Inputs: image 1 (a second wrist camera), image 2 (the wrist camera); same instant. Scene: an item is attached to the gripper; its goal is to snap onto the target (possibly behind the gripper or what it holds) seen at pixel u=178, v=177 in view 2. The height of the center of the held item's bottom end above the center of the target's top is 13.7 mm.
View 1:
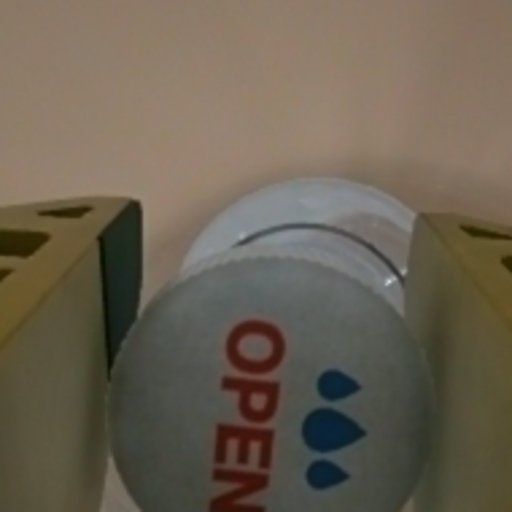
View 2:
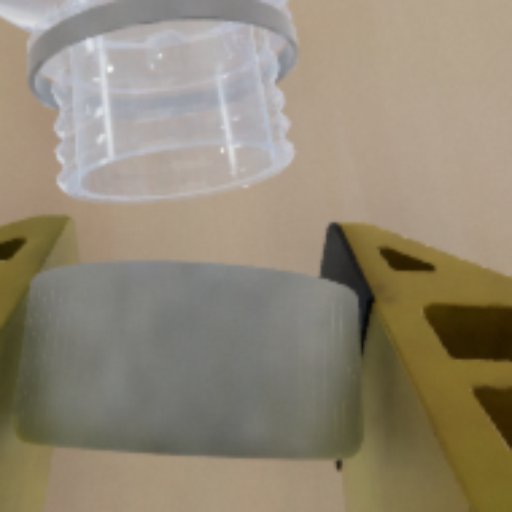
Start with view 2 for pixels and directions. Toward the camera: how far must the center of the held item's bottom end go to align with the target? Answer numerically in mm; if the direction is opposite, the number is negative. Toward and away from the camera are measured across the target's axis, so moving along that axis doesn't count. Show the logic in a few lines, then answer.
Leading end at (194, 293), target at (178, 177)
Gap along the axis ≈ 13.7 mm
Pushed straight on, it lands at (179, 170)
Its miss has a component of 6.9 px toward the camera
Scale that way ≈ 1.94 px/mm
Offset = 6.9 / 1.94 = 3.6 mm
Answer: -3.6
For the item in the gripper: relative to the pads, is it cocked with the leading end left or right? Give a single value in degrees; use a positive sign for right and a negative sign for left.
1
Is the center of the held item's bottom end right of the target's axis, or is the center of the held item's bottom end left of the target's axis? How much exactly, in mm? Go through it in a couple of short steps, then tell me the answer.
Leading end at (194, 293), target at (178, 177)
Gap along the axis ≈ 13.7 mm
Pushed straight on, it lands at (179, 170)
Its miss has a component of 1.7 px right
Scale that way ≈ 8.44 px/mm
Offset = 1.7 / 8.44 = 0.2 mm
Answer: 0.2 mm right
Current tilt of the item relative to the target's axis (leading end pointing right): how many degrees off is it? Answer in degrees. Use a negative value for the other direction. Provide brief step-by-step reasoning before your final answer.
Leading end at (194, 293)
10 mm back along its center line: (189, 396)
If it were straight, that would be at (206, 395)
The difference has a component of 17.4 px left
At about 9.81 px/mm, that's 17.4 / 9.81 = 1.8 mm
Its rear end leans asin(1.8 / 10) = 10° that way, so its leading end points right
Answer: 10
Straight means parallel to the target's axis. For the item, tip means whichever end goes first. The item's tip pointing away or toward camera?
away
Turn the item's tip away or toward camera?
toward
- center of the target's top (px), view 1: (289, 350)
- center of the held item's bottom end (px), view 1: (269, 391)
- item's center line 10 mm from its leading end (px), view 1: (270, 413)
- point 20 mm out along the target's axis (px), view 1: (264, 367)
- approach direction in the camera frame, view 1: [0.15, 0.14, 0.98]
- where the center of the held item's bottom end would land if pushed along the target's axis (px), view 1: (286, 377)
